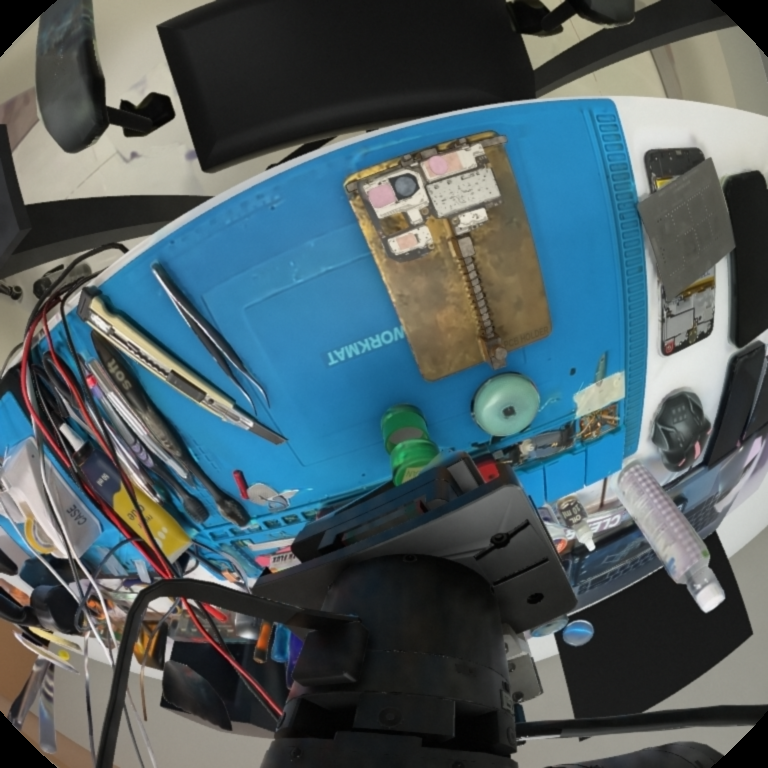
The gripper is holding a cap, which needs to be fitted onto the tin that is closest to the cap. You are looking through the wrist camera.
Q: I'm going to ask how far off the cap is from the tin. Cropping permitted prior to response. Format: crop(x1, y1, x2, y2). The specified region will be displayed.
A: crop(350, 400, 470, 520)
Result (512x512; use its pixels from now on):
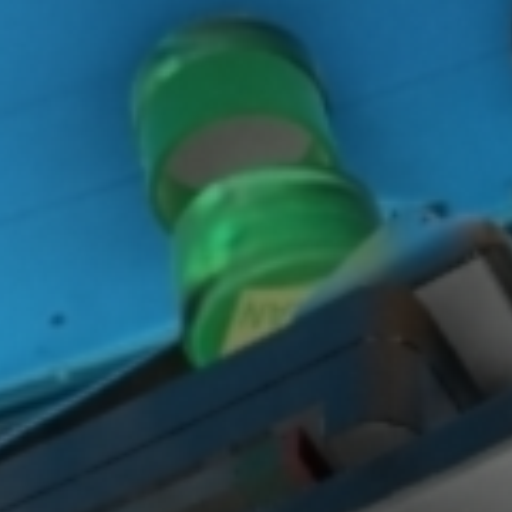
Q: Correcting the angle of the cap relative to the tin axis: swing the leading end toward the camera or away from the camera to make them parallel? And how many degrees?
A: 4 degrees away
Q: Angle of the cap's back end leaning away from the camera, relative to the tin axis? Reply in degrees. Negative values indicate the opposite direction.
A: +4
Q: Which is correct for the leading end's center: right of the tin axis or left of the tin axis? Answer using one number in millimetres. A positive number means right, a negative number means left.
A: +2.6
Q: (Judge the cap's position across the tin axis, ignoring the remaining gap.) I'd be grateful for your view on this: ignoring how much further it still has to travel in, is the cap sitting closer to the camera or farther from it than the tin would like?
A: farther
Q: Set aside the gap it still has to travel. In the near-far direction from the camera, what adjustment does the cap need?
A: Move it nearer the camera.
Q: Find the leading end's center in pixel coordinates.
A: [277, 243]
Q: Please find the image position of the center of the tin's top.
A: [245, 186]
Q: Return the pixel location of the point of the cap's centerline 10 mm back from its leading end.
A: [289, 295]
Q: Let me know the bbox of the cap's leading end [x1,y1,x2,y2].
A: [169, 161, 384, 317]
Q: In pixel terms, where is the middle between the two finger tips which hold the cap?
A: [310, 318]
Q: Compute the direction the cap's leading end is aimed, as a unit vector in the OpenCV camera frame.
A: [-0.09, -0.53, 0.84]
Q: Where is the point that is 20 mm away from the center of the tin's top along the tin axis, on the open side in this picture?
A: [266, 284]
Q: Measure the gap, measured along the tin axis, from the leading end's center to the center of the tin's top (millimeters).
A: 3.2
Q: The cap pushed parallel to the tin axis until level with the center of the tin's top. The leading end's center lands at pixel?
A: [274, 228]
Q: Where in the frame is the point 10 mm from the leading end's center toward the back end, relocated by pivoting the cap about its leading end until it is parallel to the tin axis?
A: [288, 292]
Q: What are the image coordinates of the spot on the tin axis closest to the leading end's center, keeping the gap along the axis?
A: [248, 201]
